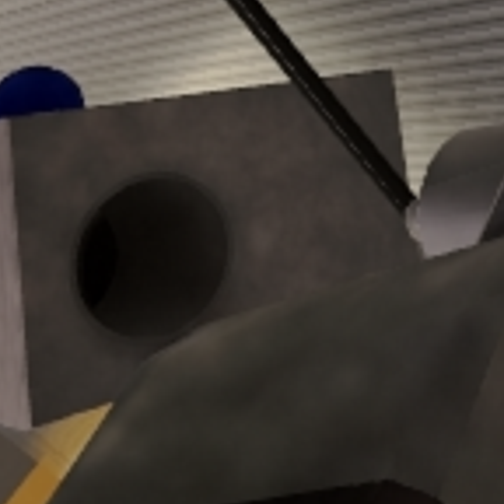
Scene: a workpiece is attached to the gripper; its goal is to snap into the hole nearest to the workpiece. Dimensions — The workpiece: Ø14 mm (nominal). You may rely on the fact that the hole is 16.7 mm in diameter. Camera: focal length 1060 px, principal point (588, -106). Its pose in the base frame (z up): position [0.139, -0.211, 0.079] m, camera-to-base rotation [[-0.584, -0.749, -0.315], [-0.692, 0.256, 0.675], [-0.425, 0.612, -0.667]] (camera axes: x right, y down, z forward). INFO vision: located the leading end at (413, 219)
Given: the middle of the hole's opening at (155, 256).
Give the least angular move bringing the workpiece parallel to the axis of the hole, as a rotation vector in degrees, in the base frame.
[-2, 0, 3]
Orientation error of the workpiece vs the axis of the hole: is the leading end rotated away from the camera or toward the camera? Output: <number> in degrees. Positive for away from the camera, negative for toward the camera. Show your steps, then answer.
Leading end at (413, 219)
10 mm back along its center line: (501, 211)
If it were straight, that would be at (494, 212)
The difference has a component of 6.5 px away from the camera
At about 10.82 px/mm, that's 6.5 / 10.82 = 0.6 mm
Its tail end leans asin(0.6 / 10) = 3° that way, so its leading end points toward the camera
Final answer: -3
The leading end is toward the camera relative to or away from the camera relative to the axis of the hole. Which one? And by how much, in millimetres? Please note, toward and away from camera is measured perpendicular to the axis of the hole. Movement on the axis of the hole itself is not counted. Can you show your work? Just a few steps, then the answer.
Leading end at (413, 219), hole at (155, 256)
Gap along the axis ≈ 50.0 mm
Pushed straight in, it lands at (149, 241)
Its miss has a component of 6.9 px toward the camera
Scale that way ≈ 9.1 px/mm
Offset = 6.9 / 9.1 = 0.8 mm
Final answer: toward, 0.8 mm
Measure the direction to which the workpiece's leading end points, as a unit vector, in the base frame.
[0.04, 1.00, 0.04]
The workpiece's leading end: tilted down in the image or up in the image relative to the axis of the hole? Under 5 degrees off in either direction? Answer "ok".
ok
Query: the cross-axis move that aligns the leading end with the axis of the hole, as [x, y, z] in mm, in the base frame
[-1.6, 0.0, 0.7]
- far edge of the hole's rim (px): (227, 250)
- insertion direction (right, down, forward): [-0.69, 0.26, 0.68]
